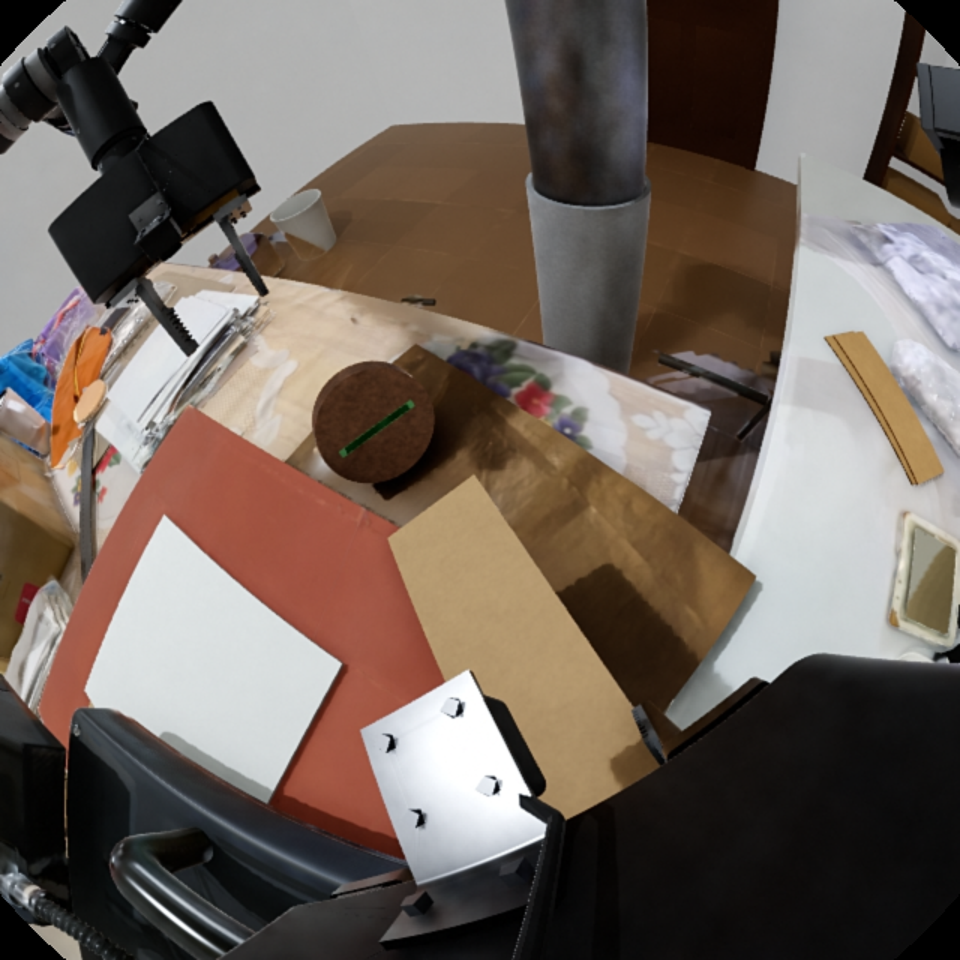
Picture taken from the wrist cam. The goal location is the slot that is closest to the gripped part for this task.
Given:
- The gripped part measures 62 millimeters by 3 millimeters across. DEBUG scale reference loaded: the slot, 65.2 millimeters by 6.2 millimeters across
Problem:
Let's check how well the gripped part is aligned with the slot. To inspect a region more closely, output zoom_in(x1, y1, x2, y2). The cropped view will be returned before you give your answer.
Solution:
zoom_in(310, 320, 890, 900)
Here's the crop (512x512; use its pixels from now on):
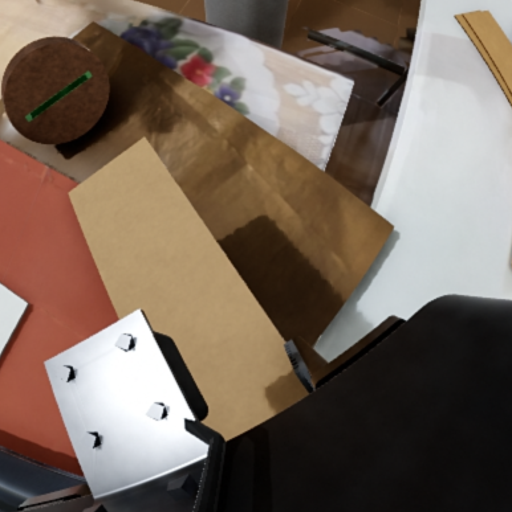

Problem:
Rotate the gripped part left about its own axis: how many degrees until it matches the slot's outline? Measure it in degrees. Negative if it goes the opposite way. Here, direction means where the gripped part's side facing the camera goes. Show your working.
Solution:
Across its leading end, its midline runs from (69, 193) to (145, 137)
Matched to the slot, that would run from (66, 191) to (147, 140)
So it's rolled about 5° left
Answer: -5

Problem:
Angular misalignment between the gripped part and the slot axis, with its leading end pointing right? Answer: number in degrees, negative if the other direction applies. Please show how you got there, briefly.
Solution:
Leading end at (106, 166)
50 mm back along its center line: (136, 223)
If it were straight, that would be at (139, 213)
The difference has a component of 3.6 px left
At about 1.74 px/mm, that's 3.6 / 1.74 = 2.1 mm
Its tail end leans asin(2.1 / 50) = 2° that way, so its leading end points right
Answer: 2

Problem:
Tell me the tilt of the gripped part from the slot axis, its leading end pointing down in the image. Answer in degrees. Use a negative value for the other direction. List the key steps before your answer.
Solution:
Leading end at (106, 166)
50 mm back along its center line: (136, 223)
If it were straight, that would be at (139, 213)
The difference has a component of 8.9 px down in the image
At about 1.34 px/mm, that's 8.9 / 1.34 = 6.6 mm
Its tail end leans asin(6.6 / 50) = 8° that way, so its leading end points up in the image
Answer: -8

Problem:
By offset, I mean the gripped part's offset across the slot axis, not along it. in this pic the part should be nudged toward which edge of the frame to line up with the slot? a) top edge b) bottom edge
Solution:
b

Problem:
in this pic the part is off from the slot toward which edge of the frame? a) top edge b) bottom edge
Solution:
a

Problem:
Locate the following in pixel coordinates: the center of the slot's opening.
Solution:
(58, 96)

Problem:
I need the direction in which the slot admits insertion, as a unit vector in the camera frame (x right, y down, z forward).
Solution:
[-0.44, -0.46, 0.77]

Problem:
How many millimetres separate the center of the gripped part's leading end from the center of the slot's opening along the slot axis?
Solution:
Unclear from this far: roughly 124 to 161 mm. A closer look would help.
